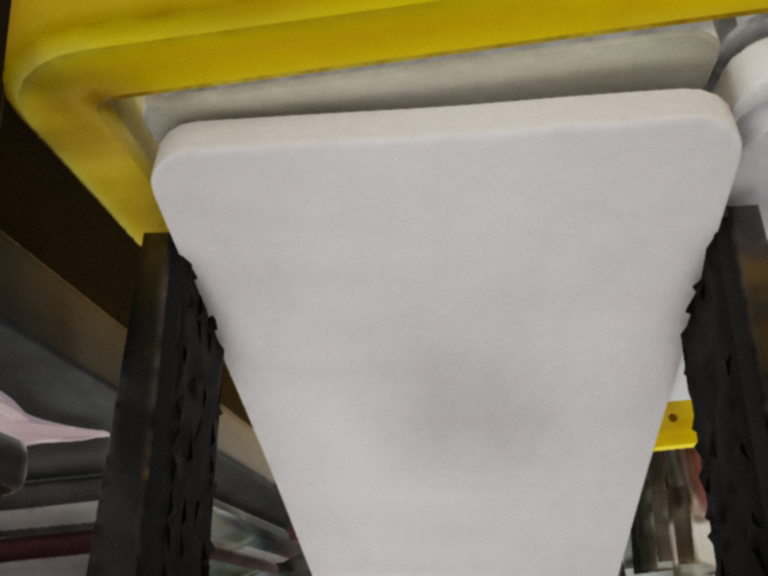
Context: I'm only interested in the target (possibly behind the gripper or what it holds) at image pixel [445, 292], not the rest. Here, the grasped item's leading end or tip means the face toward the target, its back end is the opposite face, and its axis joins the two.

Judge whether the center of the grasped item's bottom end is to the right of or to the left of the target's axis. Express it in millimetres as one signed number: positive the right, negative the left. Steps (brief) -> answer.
Leading end at (454, 434), target at (445, 292)
Gap along the axis ≈ 28.7 mm
Pushed straight on, it lands at (439, 298)
Its miss has a component of 6.2 px to the left
Scale that way ≈ 4.85 px/mm
Offset = 6.2 / 4.85 = 1.3 mm
Final answer: -1.3

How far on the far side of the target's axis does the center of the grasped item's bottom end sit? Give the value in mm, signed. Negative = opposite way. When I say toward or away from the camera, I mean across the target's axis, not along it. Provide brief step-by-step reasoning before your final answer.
Leading end at (454, 434), target at (445, 292)
Gap along the axis ≈ 28.7 mm
Pushed straight on, it lands at (439, 298)
Its miss has a component of 5.3 px further from the camera
Scale that way ≈ 1.72 px/mm
Offset = 5.3 / 1.72 = 3.1 mm
Final answer: +3.1

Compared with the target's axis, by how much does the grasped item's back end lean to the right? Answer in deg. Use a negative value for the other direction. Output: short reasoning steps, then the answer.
Leading end at (454, 434)
10 mm back along its center line: (456, 481)
If it were straight, that would be at (460, 486)
The difference has a component of 3.2 px to the left
At about 5.29 px/mm, that's 3.2 / 5.29 = 0.6 mm
Its back end leans asin(0.6 / 10) = 3° that way, so its leading end points to the right
Final answer: -3

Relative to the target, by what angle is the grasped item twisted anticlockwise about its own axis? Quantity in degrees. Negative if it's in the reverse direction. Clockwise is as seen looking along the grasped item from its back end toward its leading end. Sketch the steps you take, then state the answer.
Across its leading end, its midline runs from (268, 440) to (648, 428)
Matched to the target, that would run from (269, 441) to (648, 427)
So it's rolled about 1° clockwise
Final answer: -1

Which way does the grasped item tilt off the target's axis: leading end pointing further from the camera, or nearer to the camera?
Further
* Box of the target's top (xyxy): [123, 24, 737, 398]
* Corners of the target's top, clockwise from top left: (123, 102), (737, 24), (582, 373), (329, 398)
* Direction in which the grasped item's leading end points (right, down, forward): [0.02, -0.76, 0.65]
